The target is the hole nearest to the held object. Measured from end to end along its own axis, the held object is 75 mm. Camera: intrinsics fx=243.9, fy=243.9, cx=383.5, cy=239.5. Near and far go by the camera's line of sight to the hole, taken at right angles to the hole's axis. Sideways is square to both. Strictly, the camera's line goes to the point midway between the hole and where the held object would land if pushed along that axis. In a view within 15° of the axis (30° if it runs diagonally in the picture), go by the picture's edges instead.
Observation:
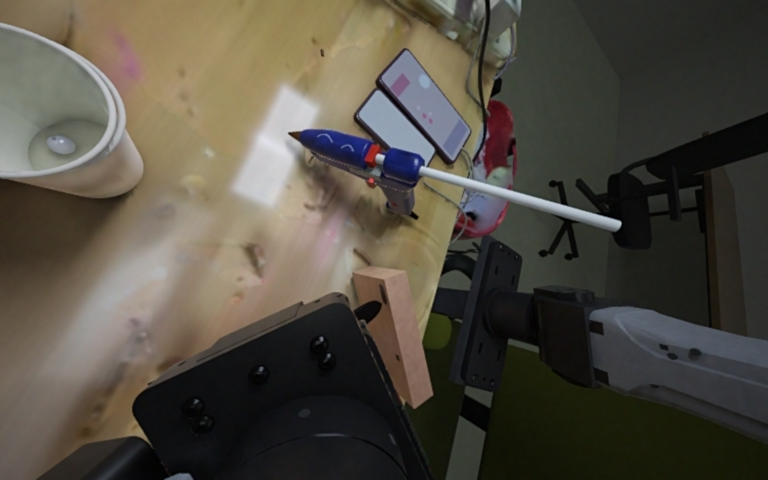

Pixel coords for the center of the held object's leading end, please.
(380, 303)
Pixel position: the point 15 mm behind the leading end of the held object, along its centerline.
(365, 313)
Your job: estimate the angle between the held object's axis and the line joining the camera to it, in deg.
66°
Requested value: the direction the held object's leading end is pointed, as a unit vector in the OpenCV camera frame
[0.76, -0.37, 0.53]
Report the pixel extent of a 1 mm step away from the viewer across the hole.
0.5
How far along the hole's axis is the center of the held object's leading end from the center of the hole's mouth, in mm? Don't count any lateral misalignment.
6.6 mm
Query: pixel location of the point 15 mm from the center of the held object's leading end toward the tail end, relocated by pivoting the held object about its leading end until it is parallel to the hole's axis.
(364, 310)
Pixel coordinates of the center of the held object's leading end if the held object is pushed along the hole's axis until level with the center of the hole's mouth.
(386, 300)
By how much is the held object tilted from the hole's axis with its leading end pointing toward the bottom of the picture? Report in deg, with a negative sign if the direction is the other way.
-9
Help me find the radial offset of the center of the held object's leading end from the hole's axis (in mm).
6.5 mm
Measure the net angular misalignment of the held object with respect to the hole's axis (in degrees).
9°
